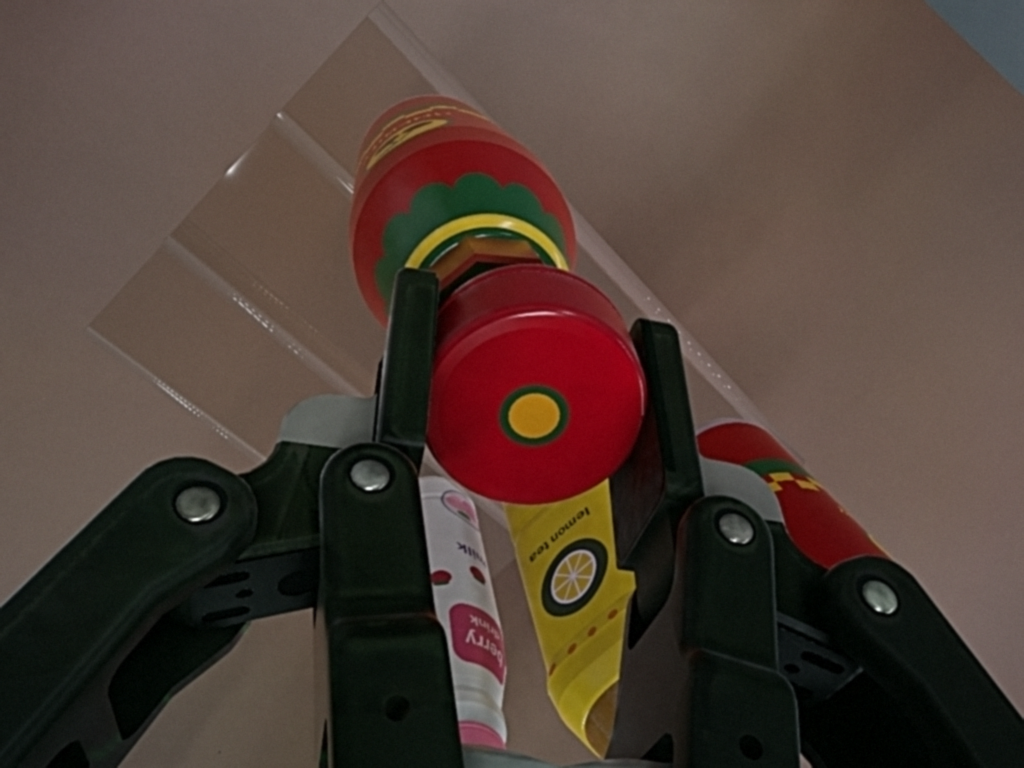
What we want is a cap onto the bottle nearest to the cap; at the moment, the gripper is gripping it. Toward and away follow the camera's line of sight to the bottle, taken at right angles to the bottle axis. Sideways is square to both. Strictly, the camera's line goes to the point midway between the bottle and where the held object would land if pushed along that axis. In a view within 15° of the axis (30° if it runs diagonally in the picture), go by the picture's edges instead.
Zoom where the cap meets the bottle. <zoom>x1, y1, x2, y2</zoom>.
<zoom>350, 170, 680, 500</zoom>
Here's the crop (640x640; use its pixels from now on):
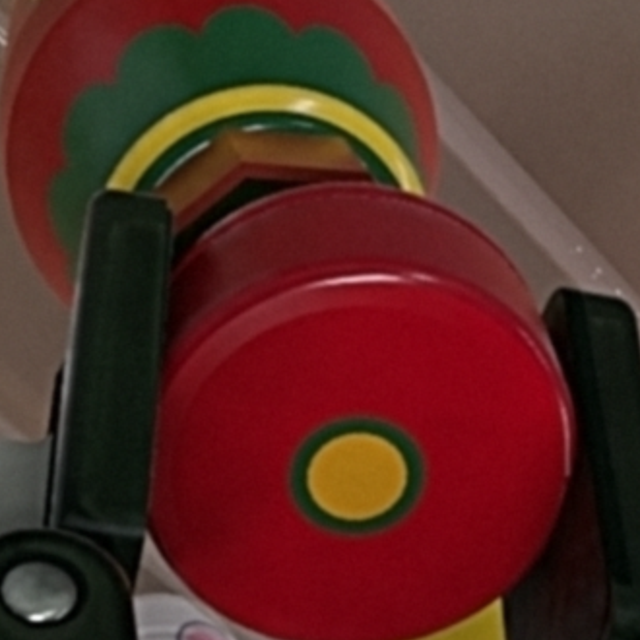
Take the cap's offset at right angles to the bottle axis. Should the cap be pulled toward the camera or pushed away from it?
pulled
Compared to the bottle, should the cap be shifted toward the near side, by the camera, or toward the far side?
Toward the near side, 3 mm.
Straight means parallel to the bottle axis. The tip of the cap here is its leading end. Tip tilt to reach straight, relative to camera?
2° away from the camera.
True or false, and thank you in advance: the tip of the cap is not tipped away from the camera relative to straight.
True
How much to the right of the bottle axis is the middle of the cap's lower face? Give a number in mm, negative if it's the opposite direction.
2
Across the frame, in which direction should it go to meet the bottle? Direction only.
left
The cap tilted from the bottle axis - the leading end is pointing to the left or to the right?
Right
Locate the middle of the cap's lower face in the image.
[340, 370]
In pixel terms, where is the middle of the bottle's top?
[287, 312]
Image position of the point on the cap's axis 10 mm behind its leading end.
[349, 423]
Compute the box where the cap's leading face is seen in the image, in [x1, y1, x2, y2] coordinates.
[137, 177, 541, 541]
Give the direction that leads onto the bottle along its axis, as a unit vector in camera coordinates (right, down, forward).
[-0.15, -0.39, 0.91]
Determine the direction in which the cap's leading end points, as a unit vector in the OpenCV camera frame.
[-0.05, -0.46, 0.88]
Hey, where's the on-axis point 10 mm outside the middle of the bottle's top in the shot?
[302, 350]
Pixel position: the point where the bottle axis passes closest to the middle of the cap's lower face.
[305, 356]
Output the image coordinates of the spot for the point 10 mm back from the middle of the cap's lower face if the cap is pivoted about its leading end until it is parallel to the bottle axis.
[361, 414]
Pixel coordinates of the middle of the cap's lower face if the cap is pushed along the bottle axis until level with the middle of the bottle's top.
[320, 326]
